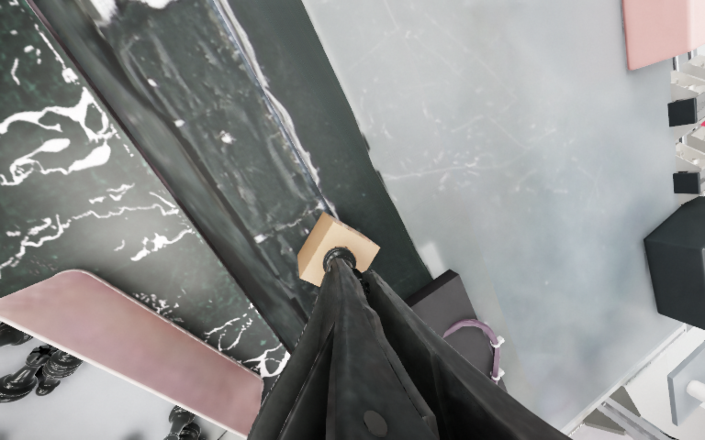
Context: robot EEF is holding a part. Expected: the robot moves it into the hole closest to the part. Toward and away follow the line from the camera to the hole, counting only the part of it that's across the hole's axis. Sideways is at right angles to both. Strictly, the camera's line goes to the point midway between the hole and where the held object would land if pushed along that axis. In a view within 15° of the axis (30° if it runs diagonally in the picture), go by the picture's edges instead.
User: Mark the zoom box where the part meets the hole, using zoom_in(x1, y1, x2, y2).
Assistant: zoom_in(290, 210, 390, 310)
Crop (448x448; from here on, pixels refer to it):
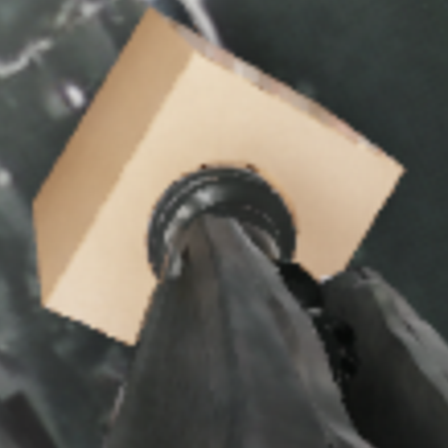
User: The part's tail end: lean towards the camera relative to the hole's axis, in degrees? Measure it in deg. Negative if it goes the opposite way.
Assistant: -1
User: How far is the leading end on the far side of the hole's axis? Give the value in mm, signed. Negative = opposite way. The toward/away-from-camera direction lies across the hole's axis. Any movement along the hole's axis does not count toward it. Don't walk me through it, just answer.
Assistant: -8.3
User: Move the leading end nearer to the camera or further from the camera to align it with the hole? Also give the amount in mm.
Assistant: 8.3 mm further
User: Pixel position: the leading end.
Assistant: [217, 234]
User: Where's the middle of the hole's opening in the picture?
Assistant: [223, 236]
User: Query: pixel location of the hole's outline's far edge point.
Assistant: [259, 296]
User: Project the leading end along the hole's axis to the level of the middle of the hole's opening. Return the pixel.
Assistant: [193, 193]
